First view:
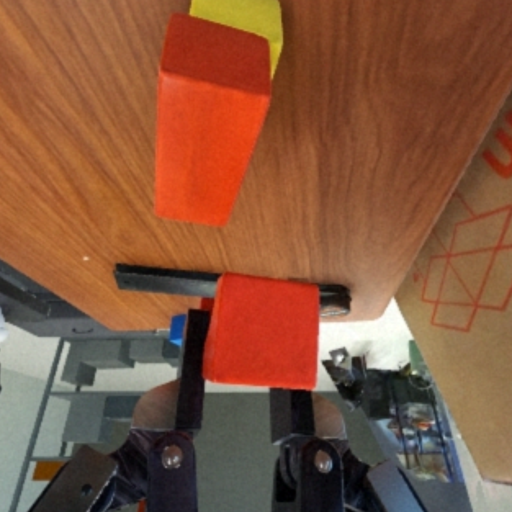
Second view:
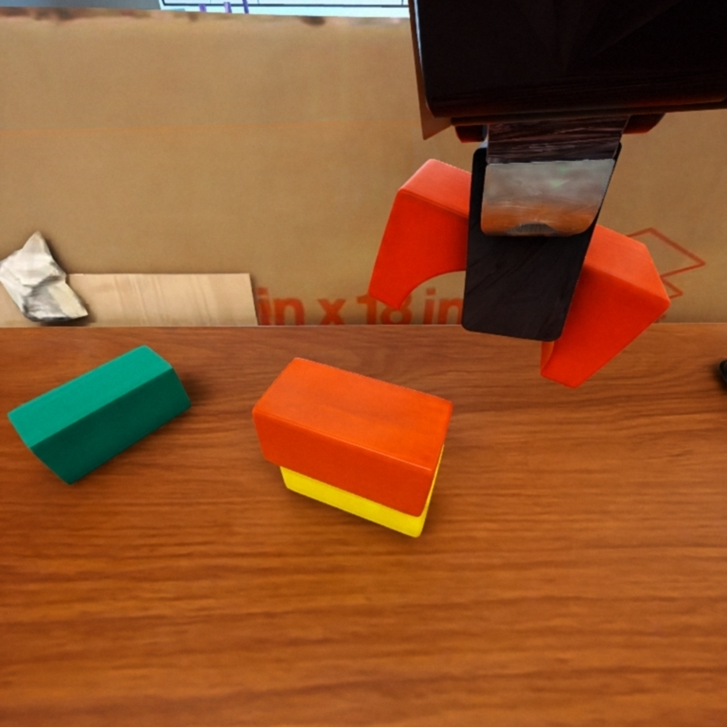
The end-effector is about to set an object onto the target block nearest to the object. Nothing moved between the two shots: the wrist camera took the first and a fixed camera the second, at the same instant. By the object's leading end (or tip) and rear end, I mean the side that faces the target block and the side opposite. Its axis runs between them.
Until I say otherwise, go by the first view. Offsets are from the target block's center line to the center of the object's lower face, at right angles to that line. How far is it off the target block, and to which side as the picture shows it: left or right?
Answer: 18 mm to the right
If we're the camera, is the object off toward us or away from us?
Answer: away from us
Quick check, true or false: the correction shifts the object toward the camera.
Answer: True
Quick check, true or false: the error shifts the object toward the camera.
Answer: False
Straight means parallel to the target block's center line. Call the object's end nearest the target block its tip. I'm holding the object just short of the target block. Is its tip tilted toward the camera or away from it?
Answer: Toward the camera.
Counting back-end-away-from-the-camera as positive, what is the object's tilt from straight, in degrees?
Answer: 14 degrees
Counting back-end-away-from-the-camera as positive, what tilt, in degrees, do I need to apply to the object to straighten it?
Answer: -14 degrees
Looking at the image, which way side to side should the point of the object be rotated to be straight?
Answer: Left
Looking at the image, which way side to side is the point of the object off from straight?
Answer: Right
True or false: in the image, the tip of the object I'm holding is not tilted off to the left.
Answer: True
